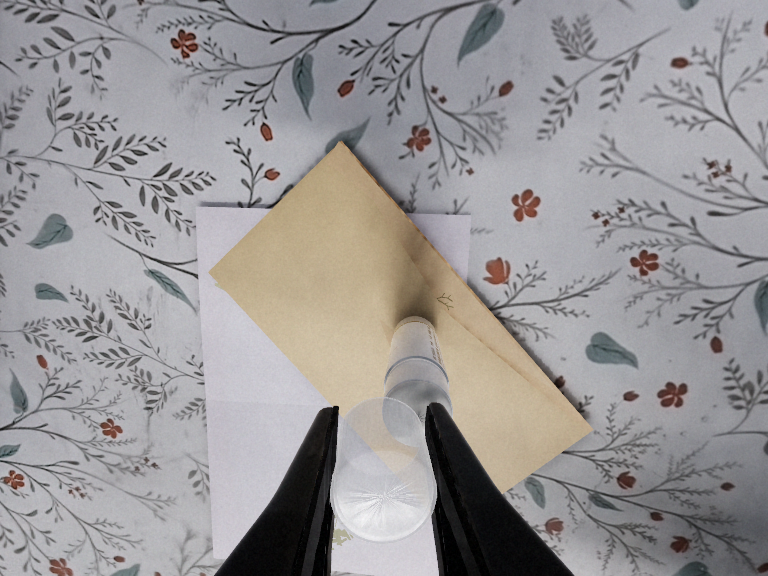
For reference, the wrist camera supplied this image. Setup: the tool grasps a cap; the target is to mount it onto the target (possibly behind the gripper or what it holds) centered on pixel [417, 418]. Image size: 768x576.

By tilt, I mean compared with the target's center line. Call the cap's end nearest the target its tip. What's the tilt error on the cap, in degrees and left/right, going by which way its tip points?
7° left

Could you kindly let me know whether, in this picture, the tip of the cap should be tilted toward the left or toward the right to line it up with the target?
The tip should be tilted toward the right.

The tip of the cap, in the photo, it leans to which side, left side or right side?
left

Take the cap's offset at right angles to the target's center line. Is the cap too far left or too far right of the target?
left

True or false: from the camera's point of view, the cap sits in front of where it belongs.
False

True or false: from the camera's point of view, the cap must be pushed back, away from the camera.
False

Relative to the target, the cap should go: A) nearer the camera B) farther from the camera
A
